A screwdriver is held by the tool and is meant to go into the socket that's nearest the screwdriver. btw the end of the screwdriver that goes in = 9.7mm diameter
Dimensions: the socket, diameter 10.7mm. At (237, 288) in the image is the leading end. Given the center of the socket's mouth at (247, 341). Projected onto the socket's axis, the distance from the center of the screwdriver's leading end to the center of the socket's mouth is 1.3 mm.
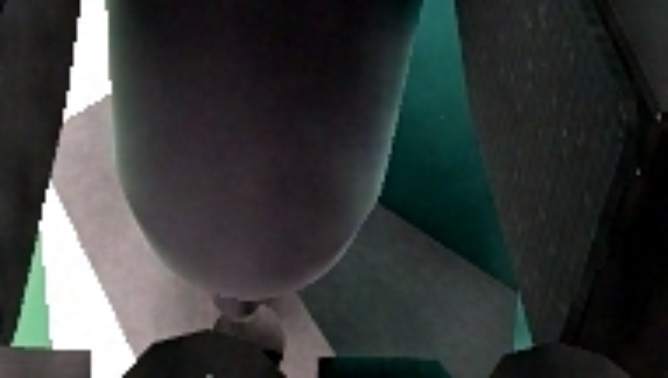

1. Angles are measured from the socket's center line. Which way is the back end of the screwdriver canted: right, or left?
It's canted right.

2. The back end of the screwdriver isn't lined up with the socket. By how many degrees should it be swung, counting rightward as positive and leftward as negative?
-11°

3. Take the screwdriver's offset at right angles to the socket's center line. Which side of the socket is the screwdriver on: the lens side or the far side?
the far side

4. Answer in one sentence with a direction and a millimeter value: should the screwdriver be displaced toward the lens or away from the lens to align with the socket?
It should be displaced 7 mm toward the lens.

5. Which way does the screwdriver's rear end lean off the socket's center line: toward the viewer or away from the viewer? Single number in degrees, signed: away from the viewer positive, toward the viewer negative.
1

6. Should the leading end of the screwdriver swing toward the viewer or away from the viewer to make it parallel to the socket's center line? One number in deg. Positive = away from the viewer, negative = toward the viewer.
1
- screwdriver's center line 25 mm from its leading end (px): (245, 190)
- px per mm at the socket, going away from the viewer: 7.6
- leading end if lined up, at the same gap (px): (246, 338)
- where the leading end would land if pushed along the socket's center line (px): (238, 292)
